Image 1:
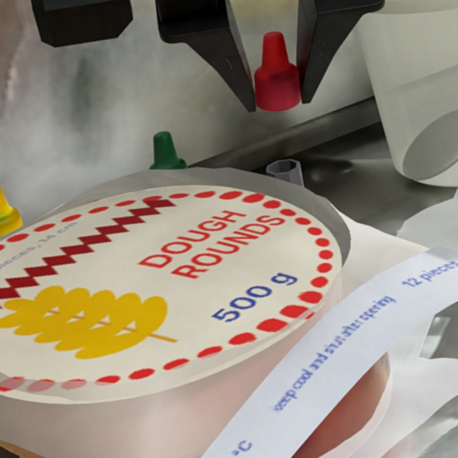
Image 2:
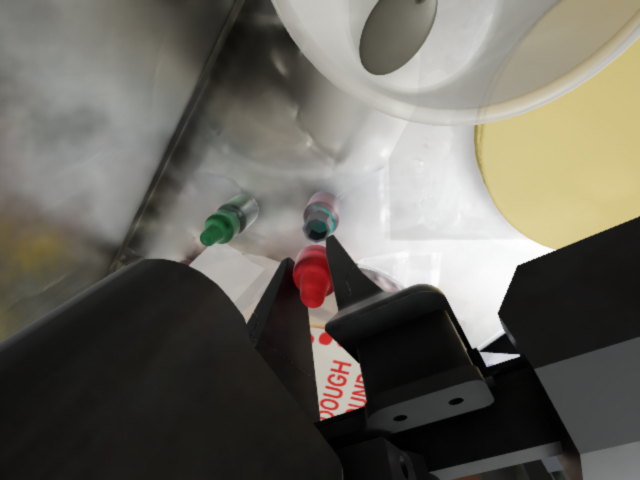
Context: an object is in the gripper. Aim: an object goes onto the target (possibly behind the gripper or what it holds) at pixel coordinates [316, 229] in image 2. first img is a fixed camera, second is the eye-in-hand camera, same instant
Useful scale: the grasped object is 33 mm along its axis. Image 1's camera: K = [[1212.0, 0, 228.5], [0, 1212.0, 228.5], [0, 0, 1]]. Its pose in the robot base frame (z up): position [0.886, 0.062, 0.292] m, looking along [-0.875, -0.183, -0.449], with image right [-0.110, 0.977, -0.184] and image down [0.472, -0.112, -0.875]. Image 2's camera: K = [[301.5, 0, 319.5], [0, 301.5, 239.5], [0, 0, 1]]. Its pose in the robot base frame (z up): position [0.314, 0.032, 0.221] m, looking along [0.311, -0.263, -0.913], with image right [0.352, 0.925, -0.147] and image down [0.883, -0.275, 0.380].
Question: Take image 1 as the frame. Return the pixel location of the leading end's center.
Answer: (278, 103)
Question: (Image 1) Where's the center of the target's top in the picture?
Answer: (282, 166)
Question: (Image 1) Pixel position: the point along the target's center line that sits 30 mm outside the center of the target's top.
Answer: (272, 108)
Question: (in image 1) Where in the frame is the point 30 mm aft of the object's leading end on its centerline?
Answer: (271, 41)
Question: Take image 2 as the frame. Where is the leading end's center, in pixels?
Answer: (317, 263)
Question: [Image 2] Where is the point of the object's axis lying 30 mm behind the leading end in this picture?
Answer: (310, 295)
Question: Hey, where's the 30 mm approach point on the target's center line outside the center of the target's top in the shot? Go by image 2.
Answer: (306, 250)
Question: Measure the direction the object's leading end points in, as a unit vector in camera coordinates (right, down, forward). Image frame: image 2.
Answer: [0.10, -0.36, 0.93]
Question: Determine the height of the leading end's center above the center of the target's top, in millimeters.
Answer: 34.7 mm
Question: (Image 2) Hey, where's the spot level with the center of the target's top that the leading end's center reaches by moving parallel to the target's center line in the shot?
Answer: (326, 237)
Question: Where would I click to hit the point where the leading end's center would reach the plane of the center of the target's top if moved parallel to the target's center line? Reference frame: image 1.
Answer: (290, 171)
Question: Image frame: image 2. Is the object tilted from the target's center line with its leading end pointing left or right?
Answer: Left
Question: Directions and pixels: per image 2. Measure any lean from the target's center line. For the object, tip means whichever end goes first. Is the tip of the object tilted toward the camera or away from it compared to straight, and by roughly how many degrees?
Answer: Away from the camera, 2°
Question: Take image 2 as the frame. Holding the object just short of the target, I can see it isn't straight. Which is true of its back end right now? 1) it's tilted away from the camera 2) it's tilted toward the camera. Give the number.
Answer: 2
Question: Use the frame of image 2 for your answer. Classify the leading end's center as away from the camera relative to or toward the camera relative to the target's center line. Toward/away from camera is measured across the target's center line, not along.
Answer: Away
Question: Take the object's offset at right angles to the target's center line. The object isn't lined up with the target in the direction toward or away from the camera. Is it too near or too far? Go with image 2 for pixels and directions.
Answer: Too far
